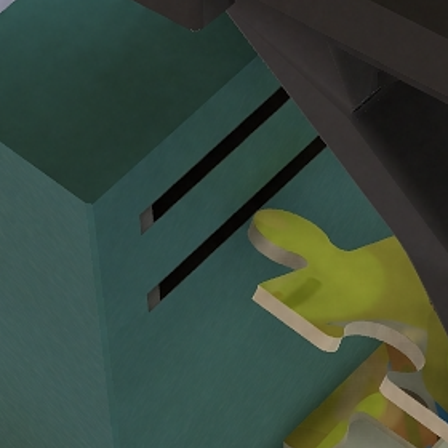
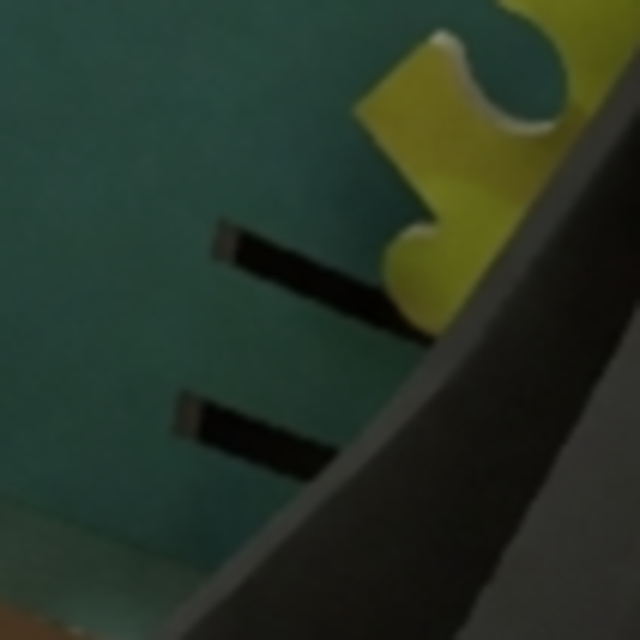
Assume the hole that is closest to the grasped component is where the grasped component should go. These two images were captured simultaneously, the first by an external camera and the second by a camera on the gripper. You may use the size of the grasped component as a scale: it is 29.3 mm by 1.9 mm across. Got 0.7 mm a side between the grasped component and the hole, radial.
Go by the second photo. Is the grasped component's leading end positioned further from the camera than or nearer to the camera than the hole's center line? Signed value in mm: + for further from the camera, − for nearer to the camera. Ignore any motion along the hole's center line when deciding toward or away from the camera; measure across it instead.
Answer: 0.4
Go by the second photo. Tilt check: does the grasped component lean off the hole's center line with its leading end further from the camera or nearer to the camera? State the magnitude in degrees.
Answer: nearer, 1°
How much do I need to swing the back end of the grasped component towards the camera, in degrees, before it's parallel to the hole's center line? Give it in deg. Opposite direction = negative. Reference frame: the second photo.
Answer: 1
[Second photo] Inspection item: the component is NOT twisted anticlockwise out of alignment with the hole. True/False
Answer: True
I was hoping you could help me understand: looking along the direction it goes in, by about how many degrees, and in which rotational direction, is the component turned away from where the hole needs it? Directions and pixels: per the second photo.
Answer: 34° clockwise
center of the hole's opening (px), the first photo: (249, 209)
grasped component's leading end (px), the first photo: (258, 217)
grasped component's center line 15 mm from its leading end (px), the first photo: (356, 287)
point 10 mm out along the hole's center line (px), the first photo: (314, 255)
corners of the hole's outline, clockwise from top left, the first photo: (158, 284), (335, 119), (335, 137), (160, 301)
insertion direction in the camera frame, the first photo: [-0.76, -0.54, 0.36]
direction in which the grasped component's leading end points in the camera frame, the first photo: [-0.76, -0.55, 0.36]
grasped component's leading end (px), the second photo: (407, 305)
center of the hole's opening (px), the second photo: (400, 317)
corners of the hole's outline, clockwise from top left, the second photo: (240, 228), (552, 361), (550, 395), (232, 264)
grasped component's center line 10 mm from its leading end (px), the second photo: (476, 255)
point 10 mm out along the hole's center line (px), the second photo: (468, 270)
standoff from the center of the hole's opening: 1.2 mm
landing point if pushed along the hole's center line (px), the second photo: (399, 310)
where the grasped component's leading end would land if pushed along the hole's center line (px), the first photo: (250, 211)
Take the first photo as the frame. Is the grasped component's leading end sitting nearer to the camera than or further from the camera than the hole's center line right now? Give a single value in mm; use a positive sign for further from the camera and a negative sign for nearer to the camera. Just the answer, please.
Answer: 0.6
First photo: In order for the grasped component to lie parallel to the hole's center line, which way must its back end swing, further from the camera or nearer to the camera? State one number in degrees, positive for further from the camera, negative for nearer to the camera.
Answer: 0
